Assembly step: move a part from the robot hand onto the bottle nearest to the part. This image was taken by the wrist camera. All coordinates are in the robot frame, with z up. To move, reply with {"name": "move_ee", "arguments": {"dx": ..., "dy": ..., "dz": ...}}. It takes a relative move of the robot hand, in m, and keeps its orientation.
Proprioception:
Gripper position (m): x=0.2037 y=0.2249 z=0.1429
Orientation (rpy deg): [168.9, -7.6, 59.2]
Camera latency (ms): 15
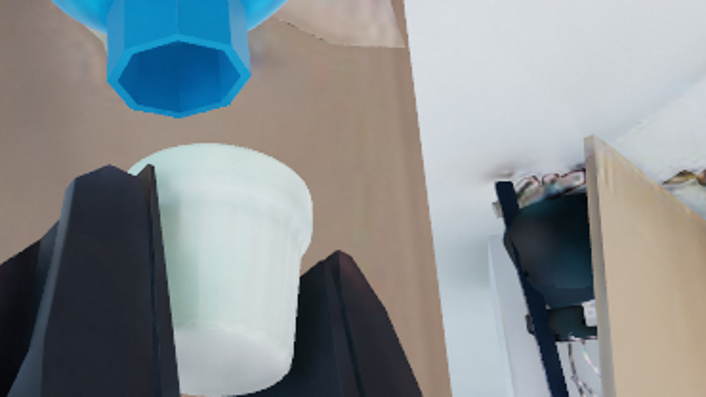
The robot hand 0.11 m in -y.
{"name": "move_ee", "arguments": {"dx": 0.0000, "dy": -0.1100, "dz": 0.0000}}
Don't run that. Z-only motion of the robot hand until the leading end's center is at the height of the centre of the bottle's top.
{"name": "move_ee", "arguments": {"dx": 0.0000, "dy": 0.0000, "dz": -0.0183}}
